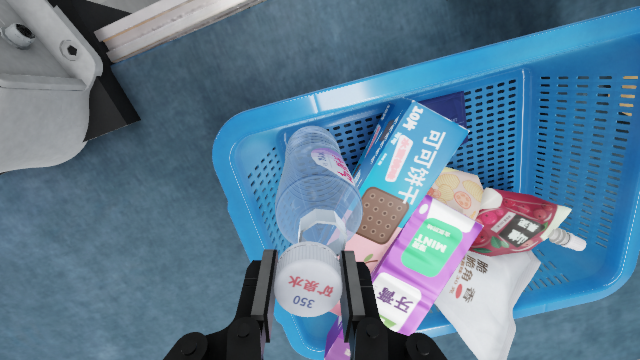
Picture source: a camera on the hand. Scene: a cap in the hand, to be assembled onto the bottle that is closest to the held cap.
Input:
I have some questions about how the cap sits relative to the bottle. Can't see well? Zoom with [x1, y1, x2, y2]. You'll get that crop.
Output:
[240, 170, 370, 300]
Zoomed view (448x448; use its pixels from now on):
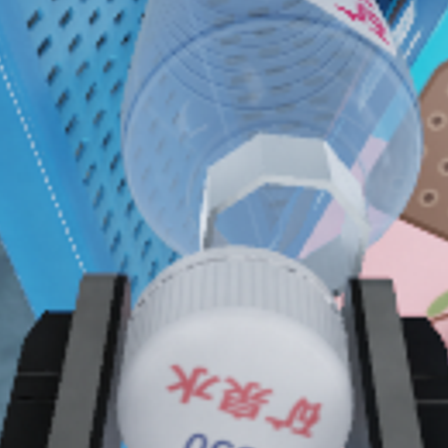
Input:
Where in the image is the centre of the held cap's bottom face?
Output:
(236, 340)
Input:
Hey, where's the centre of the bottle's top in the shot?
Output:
(284, 248)
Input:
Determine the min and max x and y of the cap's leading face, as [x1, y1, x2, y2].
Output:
[128, 245, 344, 429]
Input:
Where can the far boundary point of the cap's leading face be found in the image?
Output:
(243, 430)
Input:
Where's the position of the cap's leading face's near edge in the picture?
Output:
(229, 245)
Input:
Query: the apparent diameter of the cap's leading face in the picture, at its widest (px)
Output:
217
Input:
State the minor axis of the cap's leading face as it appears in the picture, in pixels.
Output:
184
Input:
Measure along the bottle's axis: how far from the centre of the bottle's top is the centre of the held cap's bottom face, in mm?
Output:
9 mm
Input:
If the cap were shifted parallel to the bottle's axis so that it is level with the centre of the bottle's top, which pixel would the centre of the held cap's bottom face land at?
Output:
(235, 304)
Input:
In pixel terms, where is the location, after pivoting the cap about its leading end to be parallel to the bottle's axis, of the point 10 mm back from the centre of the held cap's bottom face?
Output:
(237, 387)
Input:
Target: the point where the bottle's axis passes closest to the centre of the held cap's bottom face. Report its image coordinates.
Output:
(288, 283)
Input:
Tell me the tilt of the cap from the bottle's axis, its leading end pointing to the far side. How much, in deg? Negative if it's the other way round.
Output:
4.3
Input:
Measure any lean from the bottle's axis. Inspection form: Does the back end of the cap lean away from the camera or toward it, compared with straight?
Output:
The back end leans 4.3° toward the camera.
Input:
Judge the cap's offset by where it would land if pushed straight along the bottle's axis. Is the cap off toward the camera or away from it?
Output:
away
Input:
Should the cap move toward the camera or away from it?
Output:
toward
